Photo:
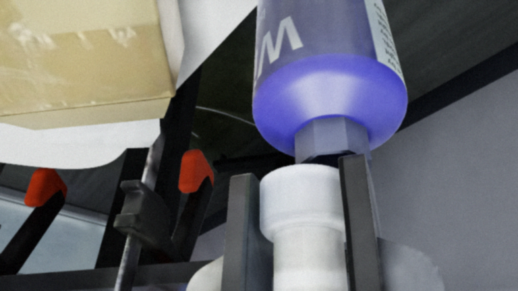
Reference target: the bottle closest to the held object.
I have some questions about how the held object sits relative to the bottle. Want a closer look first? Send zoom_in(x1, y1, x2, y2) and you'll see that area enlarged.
zoom_in(190, 71, 410, 291)
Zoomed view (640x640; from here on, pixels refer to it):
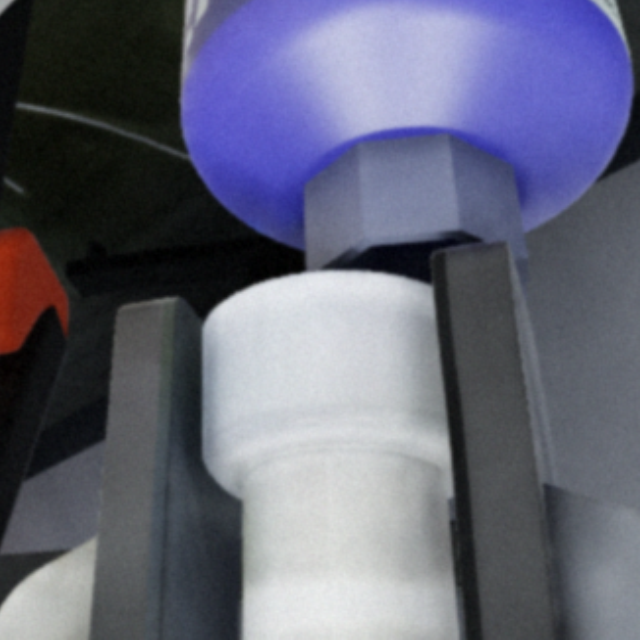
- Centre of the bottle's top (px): (417, 292)
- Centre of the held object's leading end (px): (337, 336)
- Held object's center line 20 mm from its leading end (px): (345, 522)
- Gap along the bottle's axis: 2.3 mm
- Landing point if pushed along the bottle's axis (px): (336, 317)
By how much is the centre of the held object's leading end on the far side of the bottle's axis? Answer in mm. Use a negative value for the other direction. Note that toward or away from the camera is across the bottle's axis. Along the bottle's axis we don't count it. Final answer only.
4.3
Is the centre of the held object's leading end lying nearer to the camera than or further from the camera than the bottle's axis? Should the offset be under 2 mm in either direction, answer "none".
Further
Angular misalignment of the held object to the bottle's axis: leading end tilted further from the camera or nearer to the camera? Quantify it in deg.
2° nearer
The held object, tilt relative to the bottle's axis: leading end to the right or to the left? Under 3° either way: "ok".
ok
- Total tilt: 2°
